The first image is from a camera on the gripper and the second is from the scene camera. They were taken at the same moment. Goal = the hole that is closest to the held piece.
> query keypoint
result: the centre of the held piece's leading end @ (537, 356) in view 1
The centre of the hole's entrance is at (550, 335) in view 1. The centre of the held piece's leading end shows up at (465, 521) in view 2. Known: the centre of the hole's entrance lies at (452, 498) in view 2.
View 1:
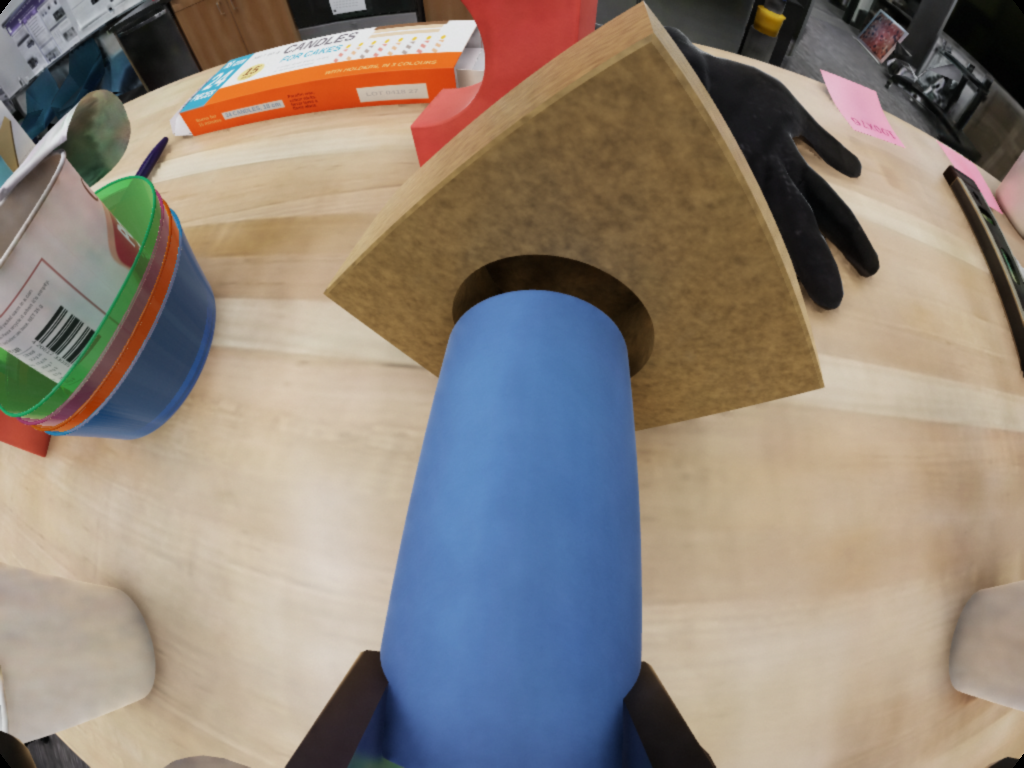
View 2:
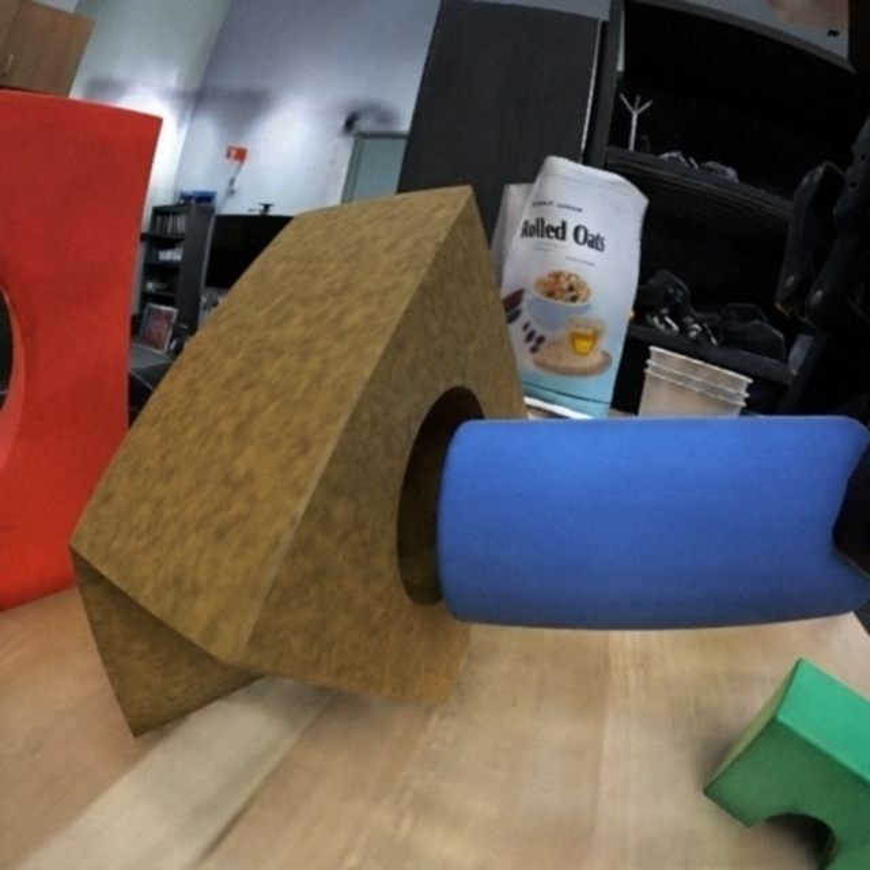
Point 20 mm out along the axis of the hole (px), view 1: (532, 416)
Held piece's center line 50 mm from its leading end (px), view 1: (517, 598)
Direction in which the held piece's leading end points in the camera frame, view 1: [0.09, -0.78, 0.62]
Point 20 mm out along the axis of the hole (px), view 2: (553, 515)
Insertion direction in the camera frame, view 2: [-0.91, -0.11, 0.41]
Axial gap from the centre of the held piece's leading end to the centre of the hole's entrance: 3.8 mm
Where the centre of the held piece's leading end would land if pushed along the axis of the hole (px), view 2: (447, 517)
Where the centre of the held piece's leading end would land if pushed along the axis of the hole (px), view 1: (540, 343)
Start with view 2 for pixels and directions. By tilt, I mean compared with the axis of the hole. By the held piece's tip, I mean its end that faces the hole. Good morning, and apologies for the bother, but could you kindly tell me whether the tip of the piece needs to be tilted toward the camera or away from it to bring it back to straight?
Away
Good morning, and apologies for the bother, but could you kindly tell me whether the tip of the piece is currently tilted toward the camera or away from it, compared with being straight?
Toward
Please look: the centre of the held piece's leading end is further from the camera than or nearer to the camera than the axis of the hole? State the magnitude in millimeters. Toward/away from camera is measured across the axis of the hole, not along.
Nearer, 0.4 mm
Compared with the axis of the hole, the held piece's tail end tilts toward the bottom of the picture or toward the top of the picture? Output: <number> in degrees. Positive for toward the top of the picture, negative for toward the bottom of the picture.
8
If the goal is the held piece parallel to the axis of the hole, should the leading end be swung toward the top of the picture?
Yes
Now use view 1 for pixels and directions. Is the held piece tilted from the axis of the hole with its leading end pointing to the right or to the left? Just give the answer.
Left
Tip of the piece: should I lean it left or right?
Right.
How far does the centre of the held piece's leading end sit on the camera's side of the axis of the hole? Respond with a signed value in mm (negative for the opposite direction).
-3.6
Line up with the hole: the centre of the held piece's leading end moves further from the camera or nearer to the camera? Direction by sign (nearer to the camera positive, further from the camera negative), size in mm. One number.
3.6
